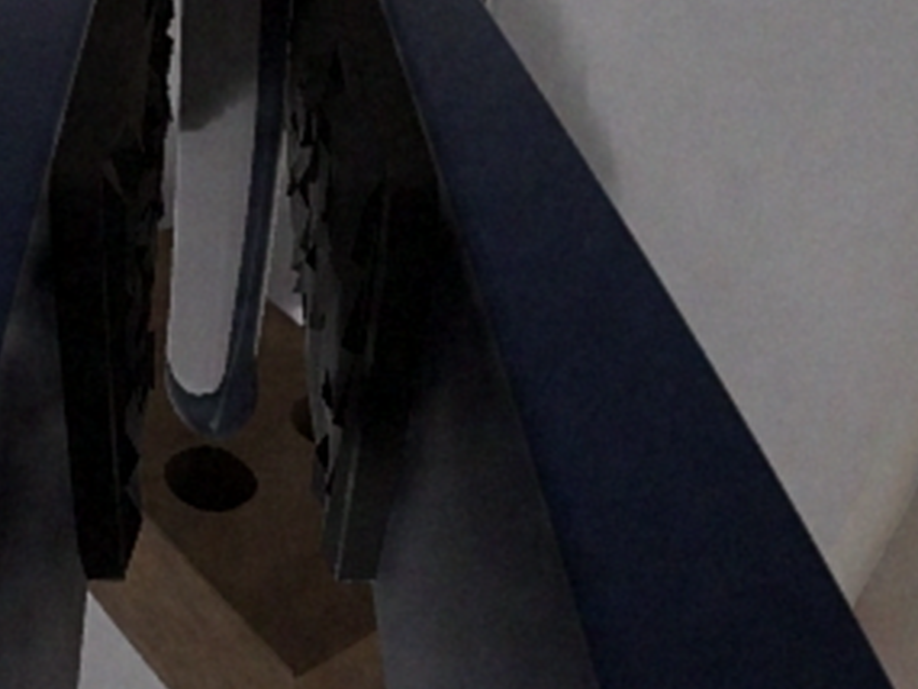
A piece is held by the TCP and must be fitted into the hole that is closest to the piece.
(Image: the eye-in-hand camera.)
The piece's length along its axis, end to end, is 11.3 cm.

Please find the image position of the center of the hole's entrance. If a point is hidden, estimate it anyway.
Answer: (210, 478)
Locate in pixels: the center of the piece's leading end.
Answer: (211, 411)
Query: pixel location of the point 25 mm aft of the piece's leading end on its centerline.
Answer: (216, 264)
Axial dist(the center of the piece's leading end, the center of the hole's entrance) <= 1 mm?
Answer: no
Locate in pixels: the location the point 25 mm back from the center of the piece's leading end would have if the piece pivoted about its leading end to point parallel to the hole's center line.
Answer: (215, 223)
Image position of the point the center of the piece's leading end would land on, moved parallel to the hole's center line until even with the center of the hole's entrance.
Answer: (210, 477)
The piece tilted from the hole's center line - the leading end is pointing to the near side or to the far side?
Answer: far side
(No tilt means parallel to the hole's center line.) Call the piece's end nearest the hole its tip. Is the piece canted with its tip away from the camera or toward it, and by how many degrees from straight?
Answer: Tip away from the camera, 15°
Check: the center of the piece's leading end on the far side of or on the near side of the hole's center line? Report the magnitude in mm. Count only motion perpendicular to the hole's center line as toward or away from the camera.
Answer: 0 mm
